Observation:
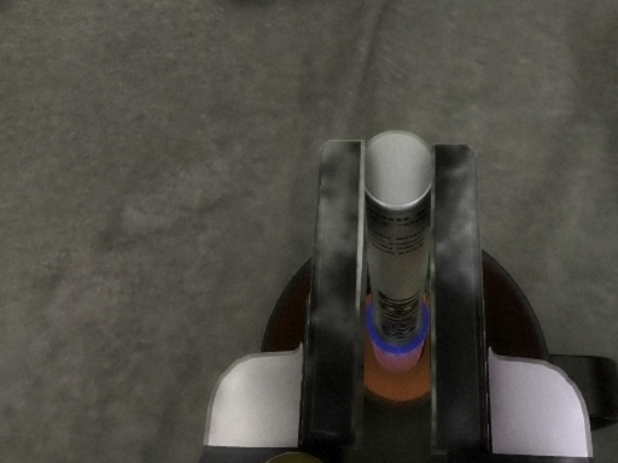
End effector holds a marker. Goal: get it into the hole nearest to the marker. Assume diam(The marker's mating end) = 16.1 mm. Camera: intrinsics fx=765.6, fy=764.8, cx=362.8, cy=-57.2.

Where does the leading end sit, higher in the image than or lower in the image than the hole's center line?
lower
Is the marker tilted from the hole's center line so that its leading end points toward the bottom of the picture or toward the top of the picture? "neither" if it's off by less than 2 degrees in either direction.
neither
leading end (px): (397, 345)
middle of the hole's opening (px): (399, 339)
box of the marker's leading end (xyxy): [373, 319, 421, 373]
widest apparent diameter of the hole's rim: 59 px
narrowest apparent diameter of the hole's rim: 53 px
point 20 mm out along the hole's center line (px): (399, 328)
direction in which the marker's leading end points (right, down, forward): [0.04, 0.59, 0.81]
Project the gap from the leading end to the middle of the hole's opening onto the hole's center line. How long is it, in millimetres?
Can't tell exactly from nearly end-on: about 0 to 21 mm. A look from the side would help.
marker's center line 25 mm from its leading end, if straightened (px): (397, 332)
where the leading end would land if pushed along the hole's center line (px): (397, 346)
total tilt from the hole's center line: 0 degrees
